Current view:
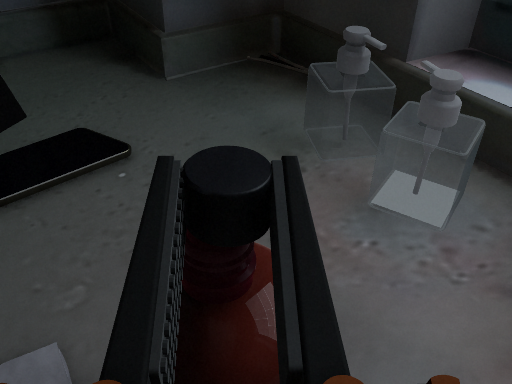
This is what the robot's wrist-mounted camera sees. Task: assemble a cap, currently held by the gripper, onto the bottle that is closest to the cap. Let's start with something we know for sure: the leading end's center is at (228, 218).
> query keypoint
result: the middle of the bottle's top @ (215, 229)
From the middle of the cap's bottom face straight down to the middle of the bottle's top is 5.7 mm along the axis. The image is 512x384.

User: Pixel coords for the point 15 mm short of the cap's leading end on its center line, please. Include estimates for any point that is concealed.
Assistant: (228, 178)

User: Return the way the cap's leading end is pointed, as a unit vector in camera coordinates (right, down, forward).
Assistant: [-0.03, 0.81, 0.59]

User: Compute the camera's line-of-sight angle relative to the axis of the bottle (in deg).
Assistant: 49°

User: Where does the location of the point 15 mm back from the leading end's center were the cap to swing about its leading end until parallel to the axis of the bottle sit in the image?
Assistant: (227, 178)

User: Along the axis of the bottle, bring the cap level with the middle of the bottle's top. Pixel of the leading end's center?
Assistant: (228, 233)

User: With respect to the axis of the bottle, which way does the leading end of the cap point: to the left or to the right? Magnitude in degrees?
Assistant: Left, 1°

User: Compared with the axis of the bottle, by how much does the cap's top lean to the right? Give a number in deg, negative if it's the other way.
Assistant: 1

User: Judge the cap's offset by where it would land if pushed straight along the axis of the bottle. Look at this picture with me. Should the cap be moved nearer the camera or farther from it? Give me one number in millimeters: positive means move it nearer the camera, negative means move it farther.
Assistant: -2.0 mm
